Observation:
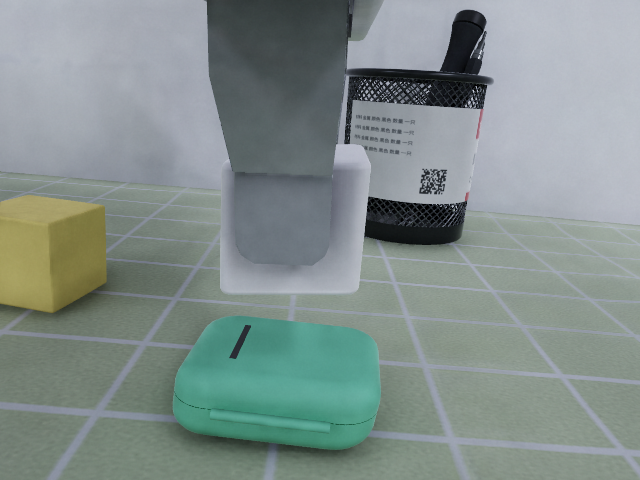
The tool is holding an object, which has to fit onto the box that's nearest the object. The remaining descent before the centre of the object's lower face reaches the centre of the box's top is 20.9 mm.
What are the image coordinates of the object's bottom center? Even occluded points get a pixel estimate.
(292, 272)
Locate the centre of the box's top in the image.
(287, 345)
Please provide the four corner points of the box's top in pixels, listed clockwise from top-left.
(218, 309), (371, 326), (375, 391), (181, 369)
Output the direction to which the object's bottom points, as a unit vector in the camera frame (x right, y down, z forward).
[0.01, 0.96, 0.29]
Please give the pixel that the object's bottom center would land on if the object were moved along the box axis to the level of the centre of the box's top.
(287, 346)
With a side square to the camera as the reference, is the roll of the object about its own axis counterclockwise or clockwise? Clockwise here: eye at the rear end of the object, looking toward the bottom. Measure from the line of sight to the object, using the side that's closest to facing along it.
clockwise
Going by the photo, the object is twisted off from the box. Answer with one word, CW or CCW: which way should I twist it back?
CW
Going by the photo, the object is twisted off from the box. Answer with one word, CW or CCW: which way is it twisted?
CCW
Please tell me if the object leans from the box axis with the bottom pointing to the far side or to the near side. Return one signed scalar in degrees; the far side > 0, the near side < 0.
0.7
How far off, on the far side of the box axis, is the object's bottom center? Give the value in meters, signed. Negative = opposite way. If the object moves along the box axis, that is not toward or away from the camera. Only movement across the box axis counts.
-0.0004
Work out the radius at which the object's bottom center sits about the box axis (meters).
0.0004 m
